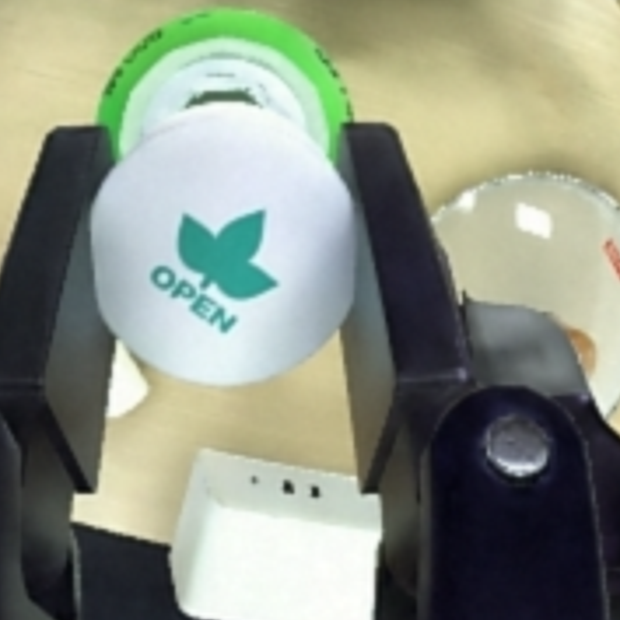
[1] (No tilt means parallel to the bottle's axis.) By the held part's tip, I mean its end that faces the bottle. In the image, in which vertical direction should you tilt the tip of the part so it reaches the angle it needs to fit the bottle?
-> Down
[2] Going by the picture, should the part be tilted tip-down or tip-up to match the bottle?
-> tip-down
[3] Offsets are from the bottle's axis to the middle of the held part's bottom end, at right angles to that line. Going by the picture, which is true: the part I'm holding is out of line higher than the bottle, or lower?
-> lower
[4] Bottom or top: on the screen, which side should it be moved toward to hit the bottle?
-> top
